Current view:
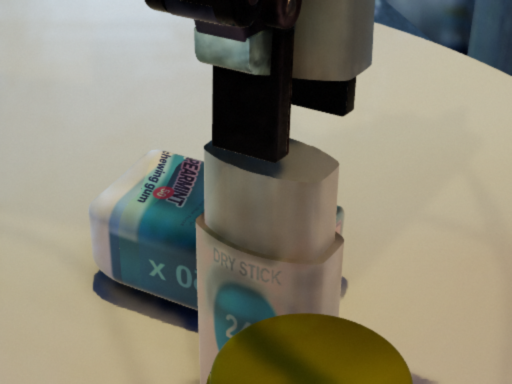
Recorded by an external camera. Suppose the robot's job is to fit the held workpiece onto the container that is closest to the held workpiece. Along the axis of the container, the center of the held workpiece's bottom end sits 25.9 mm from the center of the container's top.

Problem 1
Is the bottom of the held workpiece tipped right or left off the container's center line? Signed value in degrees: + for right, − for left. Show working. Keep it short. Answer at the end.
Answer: Bottom at (290, 57)
10 mm back along its center line: (291, 24)
If it were straight, that would be at (291, 24)
The difference has a component of 0.6 px left
At about 3.56 px/mm, that's 0.6 / 3.56 = 0.2 mm
Its upper end leans asin(0.2 / 10) = 1° that way, so its bottom points right
Answer: 1
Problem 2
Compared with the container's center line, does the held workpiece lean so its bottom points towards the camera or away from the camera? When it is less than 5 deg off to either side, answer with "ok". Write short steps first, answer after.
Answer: If it were straight, the held workpiece would be seen about 69° from end-on
It's seen about 69° from end-on
Its upper end leans 69 - 69 = 0°
Answer: ok
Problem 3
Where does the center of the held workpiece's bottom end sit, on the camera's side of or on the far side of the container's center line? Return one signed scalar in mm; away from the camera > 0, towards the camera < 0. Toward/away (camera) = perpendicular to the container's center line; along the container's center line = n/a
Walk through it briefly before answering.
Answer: Bottom at (290, 57), container at (270, 154)
Gap along the axis ≈ 25.9 mm
Pushed straight on, it lands at (287, 138)
Its miss has a component of 16.2 px away from the camera
Scale that way ≈ 1.54 px/mm
Offset = 16.2 / 1.54 = 10.5 mm
Answer: 10.5
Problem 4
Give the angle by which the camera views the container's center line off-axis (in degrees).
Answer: 62 deg
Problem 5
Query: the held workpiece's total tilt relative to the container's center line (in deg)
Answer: 1 deg
